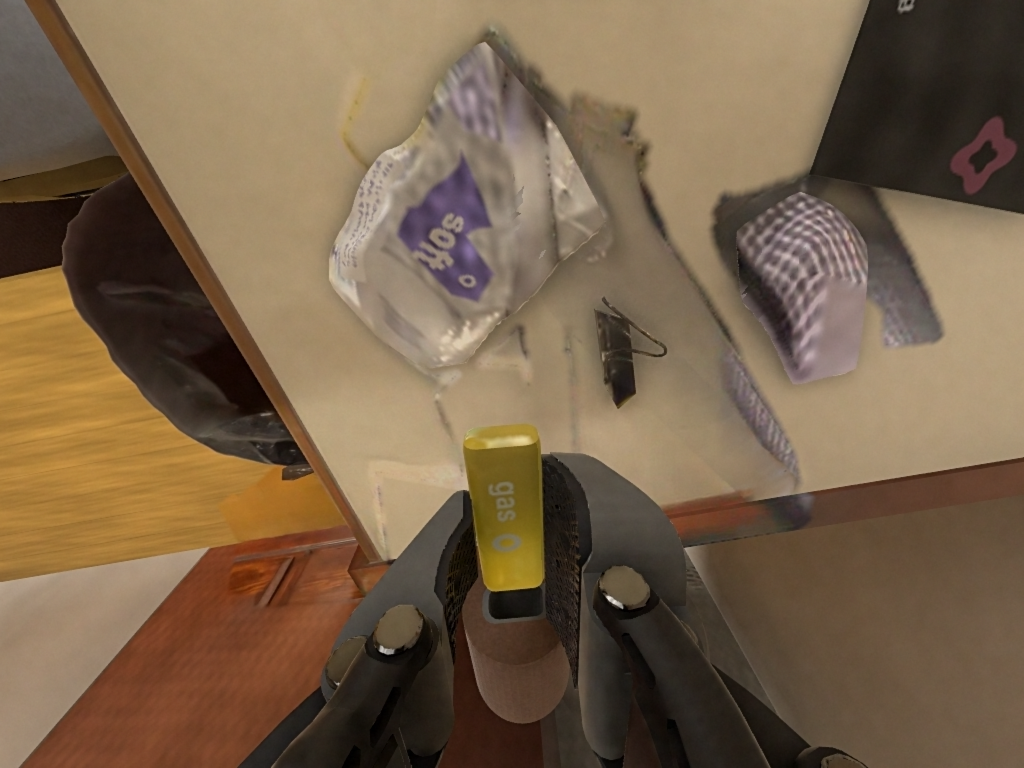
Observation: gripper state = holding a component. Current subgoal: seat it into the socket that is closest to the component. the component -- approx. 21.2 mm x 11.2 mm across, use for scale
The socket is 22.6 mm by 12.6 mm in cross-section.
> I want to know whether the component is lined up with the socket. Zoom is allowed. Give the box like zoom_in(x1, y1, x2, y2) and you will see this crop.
zoom_in(300, 360, 630, 690)
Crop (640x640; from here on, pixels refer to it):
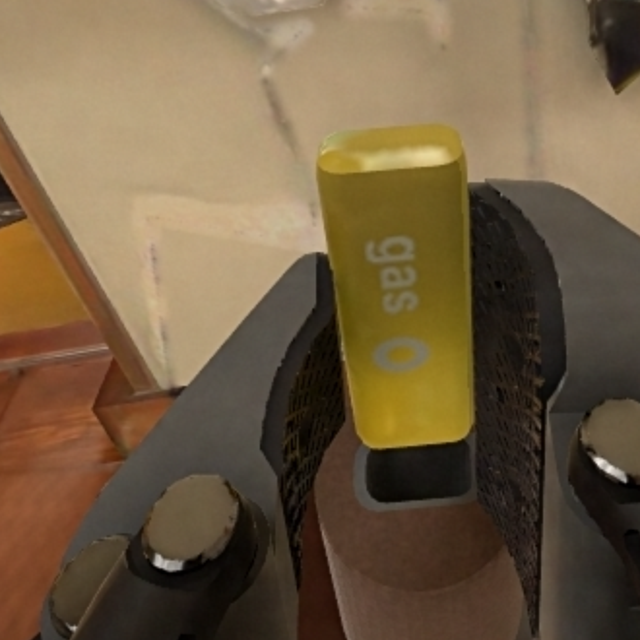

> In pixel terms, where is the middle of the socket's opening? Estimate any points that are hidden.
[419, 467]

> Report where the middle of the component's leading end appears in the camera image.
[415, 420]

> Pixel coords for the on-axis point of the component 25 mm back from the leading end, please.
[406, 324]

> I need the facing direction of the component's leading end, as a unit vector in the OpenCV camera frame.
[0.06, 0.89, 0.44]

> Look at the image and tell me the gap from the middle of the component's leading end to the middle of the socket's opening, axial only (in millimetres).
25.6

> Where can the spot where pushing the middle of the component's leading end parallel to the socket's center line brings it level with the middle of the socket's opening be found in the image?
[422, 501]

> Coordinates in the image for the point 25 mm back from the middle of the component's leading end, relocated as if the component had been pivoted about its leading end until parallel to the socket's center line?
[405, 325]

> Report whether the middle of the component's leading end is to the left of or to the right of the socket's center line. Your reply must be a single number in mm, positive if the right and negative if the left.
0.0

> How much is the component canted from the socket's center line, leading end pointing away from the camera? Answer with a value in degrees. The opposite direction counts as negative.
-0.4

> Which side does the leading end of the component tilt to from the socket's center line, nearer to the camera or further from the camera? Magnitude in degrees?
0.4° nearer

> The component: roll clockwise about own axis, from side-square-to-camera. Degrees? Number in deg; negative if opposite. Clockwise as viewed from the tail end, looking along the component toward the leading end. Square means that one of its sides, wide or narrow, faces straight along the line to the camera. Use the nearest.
1.4

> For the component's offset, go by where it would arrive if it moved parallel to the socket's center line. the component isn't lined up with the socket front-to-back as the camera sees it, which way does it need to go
back, away from the camera

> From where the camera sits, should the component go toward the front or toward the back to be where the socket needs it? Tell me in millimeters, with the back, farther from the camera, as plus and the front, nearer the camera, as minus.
+6.6 mm

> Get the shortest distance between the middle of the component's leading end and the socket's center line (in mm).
6.6
